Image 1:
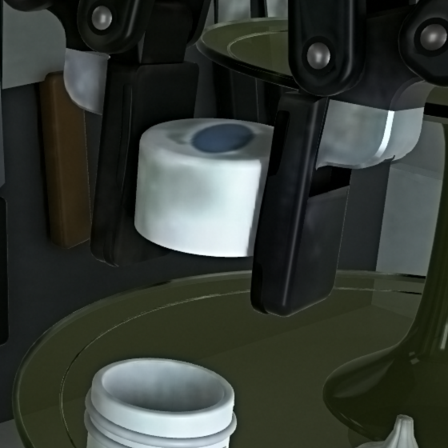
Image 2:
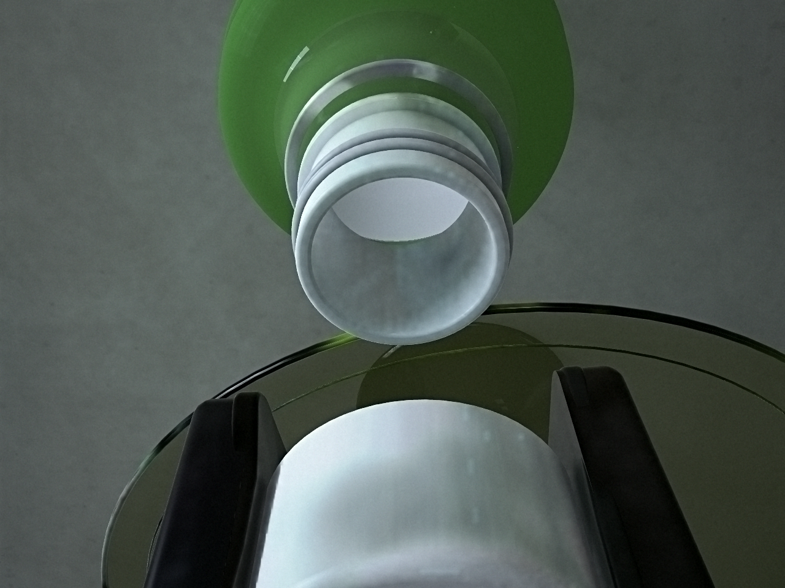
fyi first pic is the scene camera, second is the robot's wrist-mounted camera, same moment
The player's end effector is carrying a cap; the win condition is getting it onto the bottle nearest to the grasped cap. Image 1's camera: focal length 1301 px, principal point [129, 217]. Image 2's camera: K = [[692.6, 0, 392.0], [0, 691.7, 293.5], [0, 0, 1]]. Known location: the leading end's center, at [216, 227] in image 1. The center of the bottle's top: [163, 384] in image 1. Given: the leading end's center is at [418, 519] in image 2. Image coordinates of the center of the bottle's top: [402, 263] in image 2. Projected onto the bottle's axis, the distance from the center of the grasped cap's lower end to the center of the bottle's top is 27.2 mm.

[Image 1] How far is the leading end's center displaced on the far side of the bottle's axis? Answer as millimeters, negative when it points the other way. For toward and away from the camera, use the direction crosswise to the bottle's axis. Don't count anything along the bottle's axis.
10.4
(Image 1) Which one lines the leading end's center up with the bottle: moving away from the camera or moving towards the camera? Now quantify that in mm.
towards, 10.4 mm
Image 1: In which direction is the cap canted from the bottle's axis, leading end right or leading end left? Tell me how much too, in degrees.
right, 2 degrees
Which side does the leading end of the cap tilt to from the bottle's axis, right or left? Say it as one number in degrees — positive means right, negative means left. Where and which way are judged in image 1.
2
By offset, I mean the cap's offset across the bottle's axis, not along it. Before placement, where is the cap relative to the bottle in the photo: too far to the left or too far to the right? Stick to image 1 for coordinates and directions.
It's too far to the right.
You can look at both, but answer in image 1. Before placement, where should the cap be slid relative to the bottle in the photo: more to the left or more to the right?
It should be slid more to the left.
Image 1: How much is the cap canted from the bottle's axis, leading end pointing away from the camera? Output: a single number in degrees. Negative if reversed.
4
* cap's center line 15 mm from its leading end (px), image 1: [222, 148]
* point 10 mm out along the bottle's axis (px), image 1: [168, 332]
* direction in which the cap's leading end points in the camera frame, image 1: [-0.04, 0.94, 0.33]
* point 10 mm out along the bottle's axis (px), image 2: [405, 312]
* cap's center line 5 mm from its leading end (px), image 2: [421, 562]
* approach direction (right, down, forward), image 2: [-0.02, -0.56, 0.83]
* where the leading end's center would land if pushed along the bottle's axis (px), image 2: [408, 344]
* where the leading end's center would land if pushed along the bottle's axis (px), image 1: [202, 366]
